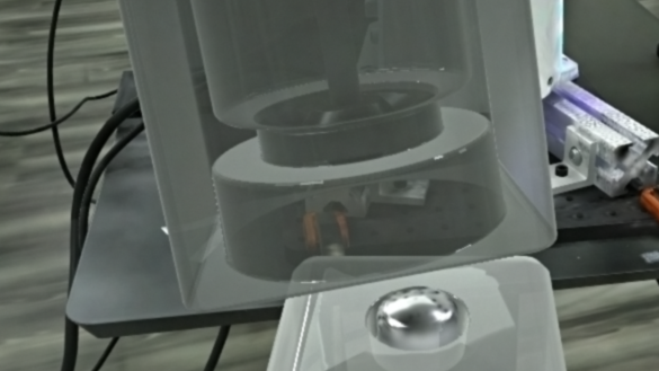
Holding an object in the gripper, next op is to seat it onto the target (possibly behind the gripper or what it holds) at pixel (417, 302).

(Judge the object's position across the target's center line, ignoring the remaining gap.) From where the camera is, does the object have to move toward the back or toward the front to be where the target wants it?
back
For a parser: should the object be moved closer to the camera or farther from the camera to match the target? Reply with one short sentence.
It should be moved farther from the camera.
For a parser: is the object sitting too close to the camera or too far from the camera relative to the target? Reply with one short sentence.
It is too close to the camera.
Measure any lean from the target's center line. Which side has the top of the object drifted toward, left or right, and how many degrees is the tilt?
Left, 7°
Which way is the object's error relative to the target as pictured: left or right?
Left
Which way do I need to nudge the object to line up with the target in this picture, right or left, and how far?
Right, 7.4 mm
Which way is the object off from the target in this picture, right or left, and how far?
Left, 7.4 mm
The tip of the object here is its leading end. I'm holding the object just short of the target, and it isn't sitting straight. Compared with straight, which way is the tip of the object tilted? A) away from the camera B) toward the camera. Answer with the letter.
B
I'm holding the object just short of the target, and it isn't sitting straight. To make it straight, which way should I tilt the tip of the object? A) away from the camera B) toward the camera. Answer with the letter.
A
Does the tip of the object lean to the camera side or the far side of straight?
It leans to the camera side, by 12°.
